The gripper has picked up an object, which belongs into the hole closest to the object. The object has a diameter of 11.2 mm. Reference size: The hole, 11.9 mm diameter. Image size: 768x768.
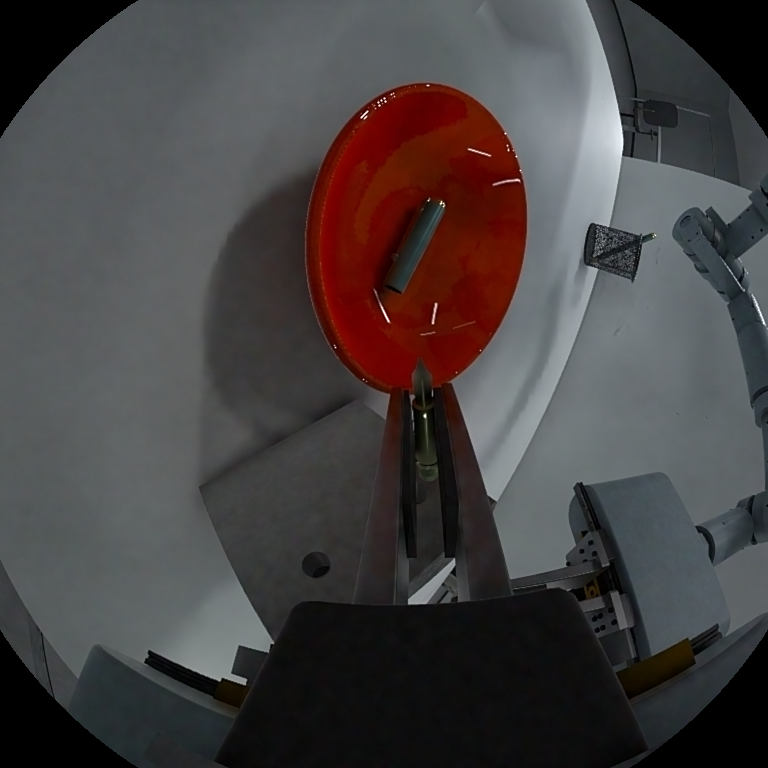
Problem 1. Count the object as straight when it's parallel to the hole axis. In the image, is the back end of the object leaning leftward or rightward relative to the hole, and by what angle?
Leftward, 4°
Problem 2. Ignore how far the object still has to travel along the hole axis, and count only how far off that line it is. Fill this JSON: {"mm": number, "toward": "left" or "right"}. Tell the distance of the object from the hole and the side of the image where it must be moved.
{"mm": 5.7, "toward": "left"}
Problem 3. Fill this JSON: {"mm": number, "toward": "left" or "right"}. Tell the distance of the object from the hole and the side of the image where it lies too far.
{"mm": 5.7, "toward": "right"}
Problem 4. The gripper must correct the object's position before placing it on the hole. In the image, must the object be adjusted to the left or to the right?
To the left
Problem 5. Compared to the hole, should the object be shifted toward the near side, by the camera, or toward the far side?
Toward the near side, 5.1 mm.
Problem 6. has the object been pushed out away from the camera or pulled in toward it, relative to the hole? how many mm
pushed out away from the camera, 5.1 mm
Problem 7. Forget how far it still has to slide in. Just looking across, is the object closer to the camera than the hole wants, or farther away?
farther away
